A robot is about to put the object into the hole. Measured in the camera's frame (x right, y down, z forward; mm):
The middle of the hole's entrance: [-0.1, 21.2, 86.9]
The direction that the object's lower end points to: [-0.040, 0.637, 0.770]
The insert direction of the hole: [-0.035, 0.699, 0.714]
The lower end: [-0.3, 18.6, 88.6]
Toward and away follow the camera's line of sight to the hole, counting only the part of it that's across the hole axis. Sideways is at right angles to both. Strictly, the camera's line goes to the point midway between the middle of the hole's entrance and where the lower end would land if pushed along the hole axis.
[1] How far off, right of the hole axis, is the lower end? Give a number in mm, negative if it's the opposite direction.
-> 0
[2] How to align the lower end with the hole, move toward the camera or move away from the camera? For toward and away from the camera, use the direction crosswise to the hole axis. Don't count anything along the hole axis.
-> Toward
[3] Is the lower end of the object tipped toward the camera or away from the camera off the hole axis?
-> Away
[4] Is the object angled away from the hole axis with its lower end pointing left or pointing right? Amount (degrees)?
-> Left, 1 degree
